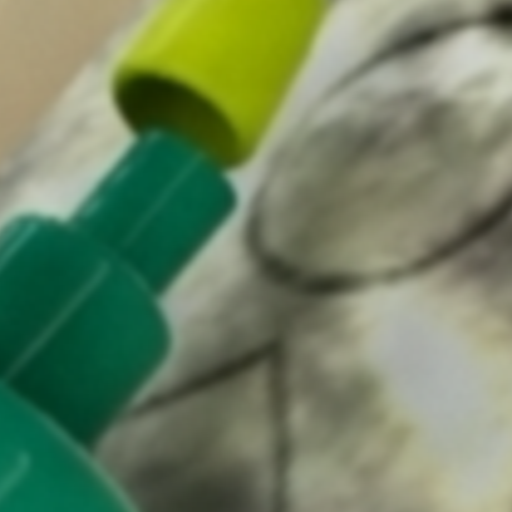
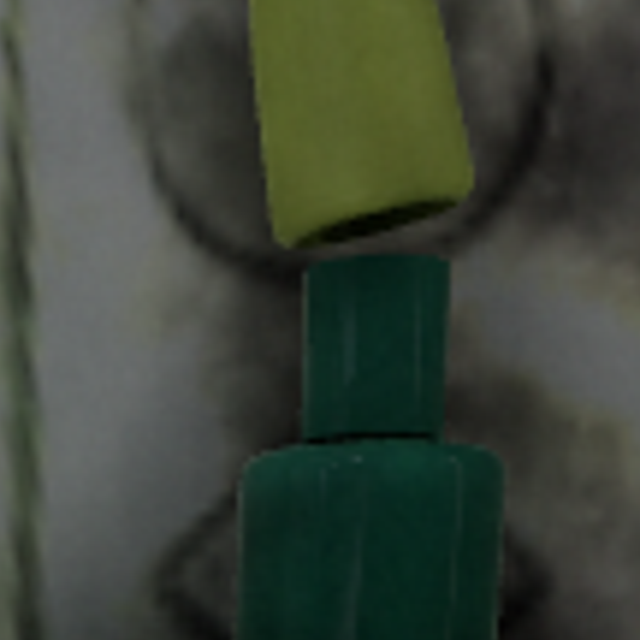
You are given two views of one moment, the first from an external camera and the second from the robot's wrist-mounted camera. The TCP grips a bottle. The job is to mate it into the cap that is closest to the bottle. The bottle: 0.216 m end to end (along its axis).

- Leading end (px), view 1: (190, 170)
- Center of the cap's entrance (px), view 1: (177, 121)
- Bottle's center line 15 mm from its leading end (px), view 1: (59, 322)
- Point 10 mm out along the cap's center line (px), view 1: (111, 224)
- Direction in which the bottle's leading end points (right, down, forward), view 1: [0.64, -0.72, 0.27]
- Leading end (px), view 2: (377, 267)
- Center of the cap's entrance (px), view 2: (375, 222)
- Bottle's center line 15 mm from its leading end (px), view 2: (369, 523)
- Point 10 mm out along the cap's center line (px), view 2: (403, 396)
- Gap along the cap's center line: 2 mm
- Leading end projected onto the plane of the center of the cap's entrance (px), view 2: (371, 229)
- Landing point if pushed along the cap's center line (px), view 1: (204, 148)
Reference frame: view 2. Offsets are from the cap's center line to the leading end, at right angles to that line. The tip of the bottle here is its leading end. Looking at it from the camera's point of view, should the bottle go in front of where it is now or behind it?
front
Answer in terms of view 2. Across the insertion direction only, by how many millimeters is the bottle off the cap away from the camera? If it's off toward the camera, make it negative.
+3 mm
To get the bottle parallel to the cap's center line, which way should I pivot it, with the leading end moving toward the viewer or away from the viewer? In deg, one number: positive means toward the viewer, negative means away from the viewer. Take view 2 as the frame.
4.2
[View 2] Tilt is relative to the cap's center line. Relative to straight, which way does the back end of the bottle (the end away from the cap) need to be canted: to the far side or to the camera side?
Far side
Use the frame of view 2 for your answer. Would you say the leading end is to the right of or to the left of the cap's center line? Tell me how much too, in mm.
0 mm
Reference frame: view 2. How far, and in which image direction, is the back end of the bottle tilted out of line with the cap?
11.6° to the left
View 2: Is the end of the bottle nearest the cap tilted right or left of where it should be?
right
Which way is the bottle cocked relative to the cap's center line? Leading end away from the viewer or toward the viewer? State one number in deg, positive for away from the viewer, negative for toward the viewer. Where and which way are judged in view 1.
-9.7
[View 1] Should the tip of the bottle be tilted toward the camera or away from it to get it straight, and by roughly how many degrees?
Away from the camera, 9.7°
